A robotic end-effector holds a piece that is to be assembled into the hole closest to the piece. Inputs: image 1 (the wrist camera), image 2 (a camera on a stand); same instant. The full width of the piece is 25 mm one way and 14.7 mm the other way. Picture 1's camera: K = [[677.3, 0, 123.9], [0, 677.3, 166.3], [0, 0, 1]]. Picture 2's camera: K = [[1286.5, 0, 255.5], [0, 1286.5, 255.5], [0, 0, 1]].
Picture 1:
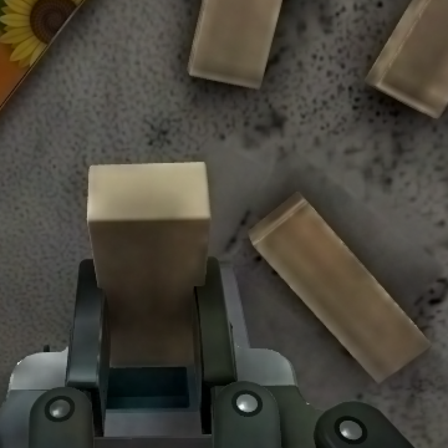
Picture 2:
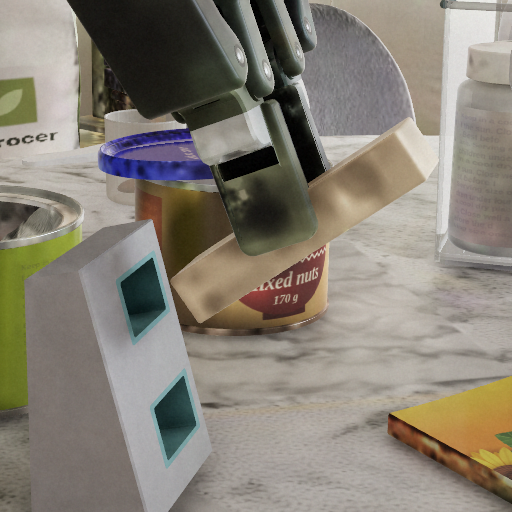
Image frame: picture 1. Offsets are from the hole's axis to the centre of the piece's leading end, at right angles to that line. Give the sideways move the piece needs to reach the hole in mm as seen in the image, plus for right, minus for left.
-3.0 mm
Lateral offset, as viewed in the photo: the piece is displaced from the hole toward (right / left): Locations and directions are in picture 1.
Right
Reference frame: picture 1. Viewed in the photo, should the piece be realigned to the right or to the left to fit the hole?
Left
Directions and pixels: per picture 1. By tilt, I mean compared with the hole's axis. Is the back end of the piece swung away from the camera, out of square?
No
